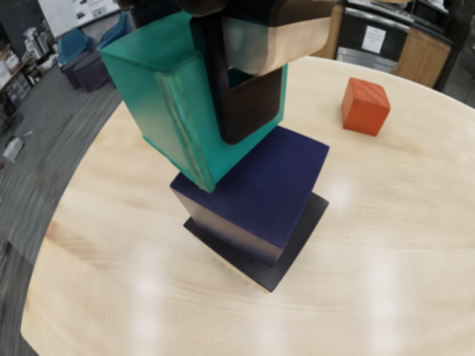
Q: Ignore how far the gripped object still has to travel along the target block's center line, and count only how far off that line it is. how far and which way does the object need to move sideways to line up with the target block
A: 15.4 mm right

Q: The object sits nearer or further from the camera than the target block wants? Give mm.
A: Further, 17.8 mm.

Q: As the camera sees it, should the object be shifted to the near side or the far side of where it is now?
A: the near side

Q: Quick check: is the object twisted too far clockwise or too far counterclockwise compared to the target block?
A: clockwise

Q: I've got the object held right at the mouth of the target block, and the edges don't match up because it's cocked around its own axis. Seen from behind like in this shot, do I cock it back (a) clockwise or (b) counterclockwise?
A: b

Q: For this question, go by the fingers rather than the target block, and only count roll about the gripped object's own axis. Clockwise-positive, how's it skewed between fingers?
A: -10°

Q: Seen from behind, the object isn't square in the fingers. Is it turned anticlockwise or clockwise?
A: anticlockwise
